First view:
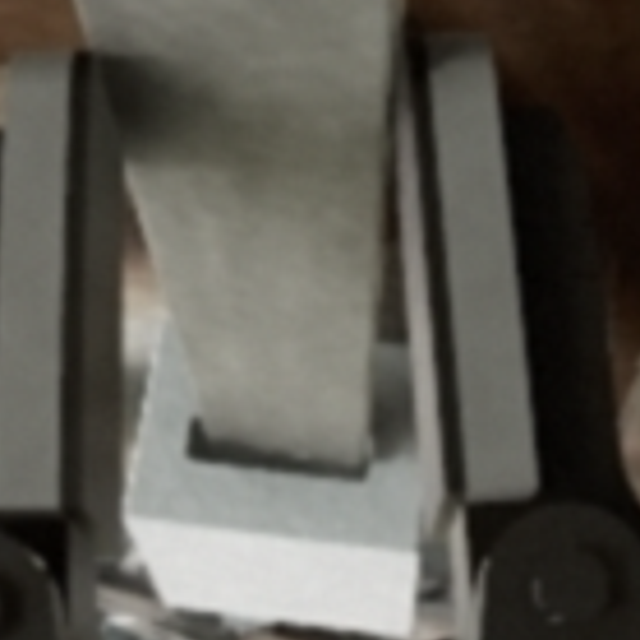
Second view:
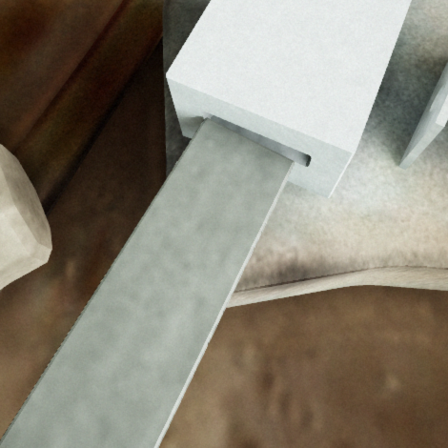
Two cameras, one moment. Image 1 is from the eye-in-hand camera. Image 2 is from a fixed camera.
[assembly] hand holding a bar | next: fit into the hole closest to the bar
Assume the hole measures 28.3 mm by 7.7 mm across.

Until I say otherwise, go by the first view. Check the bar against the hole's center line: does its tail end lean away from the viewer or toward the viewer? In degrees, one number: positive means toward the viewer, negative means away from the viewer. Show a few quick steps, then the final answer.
If it were straight, the bar would be seen about 21° from end-on
It's seen about 14° from end-on
Its tail end leans 21 - 14 = 7° toward the viewer, so its leading end points away from the viewer
Answer: 7
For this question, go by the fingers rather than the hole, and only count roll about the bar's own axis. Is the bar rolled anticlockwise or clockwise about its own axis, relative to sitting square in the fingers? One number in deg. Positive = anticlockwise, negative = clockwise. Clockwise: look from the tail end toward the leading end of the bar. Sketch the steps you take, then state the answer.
Across its leading end, its midline runs from [209, 424] to [366, 456]
Square in the fingers, that would run from [207, 443] to [367, 436]
So it's rolled about 14° clockwise
Answer: -14
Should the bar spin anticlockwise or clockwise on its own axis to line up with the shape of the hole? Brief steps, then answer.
Across its leading end, its midline runs from [209, 424] to [366, 456]
Matched to the hole, that would run from [208, 429] to [367, 450]
So it's rolled about 4° clockwise
Answer: anticlockwise
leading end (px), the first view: [287, 440]
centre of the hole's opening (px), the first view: [278, 448]
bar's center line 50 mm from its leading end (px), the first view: [274, 340]
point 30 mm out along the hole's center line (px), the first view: [266, 370]
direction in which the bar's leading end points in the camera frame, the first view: [-0.03, 0.43, 0.90]
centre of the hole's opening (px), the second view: [254, 138]
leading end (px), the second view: [248, 141]
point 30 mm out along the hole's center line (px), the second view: [200, 253]
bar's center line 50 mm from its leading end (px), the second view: [137, 340]
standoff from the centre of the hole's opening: 0.7 mm
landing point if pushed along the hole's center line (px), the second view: [250, 138]
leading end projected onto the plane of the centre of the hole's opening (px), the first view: [287, 442]
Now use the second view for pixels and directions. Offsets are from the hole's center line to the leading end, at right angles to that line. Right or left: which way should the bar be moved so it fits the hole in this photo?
right
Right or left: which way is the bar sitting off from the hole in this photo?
left
